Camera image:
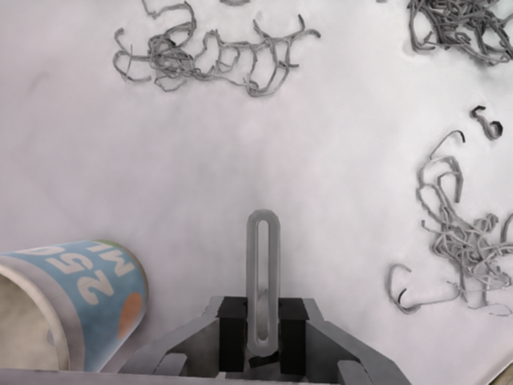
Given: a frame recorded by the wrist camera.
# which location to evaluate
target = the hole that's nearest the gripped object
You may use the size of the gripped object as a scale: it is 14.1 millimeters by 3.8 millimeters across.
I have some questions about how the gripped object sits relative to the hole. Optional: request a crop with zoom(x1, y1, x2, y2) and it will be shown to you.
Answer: zoom(170, 195, 360, 385)
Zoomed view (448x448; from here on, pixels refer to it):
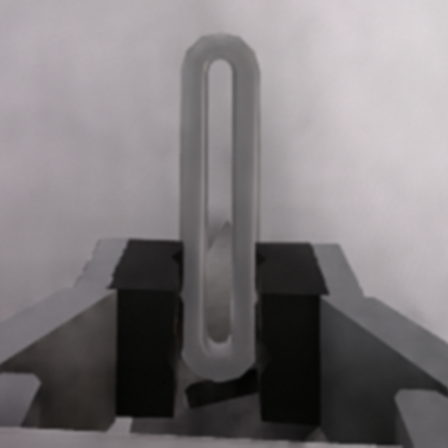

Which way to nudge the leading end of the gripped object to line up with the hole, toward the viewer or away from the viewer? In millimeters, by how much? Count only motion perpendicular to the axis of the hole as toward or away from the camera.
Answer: Away, 1.4 mm

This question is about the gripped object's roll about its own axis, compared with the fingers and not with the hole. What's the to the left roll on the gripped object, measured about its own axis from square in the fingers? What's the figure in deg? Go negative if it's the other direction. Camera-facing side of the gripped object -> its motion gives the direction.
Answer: -1

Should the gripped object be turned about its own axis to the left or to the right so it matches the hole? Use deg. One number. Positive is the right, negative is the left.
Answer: -1

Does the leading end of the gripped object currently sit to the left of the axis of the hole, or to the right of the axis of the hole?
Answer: Left

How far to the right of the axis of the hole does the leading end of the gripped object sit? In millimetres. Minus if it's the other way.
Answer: -0.8

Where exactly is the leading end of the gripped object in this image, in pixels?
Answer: (218, 377)

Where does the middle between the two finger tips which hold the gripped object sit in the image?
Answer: (219, 276)

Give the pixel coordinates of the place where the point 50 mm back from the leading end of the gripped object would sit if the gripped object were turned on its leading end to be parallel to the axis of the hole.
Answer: (142, 99)

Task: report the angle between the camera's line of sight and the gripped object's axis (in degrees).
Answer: 53°

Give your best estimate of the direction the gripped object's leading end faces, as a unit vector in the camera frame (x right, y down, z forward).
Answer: [-0.01, 1.00, -0.05]

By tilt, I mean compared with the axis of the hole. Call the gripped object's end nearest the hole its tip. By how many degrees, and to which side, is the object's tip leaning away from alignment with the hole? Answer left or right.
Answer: 16 degrees, left

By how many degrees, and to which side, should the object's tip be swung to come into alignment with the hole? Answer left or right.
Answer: 16 degrees, right

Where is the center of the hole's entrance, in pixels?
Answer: (226, 387)

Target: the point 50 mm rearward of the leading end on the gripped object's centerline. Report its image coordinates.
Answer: (220, 88)

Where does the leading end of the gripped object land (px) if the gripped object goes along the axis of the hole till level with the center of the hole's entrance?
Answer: (223, 395)
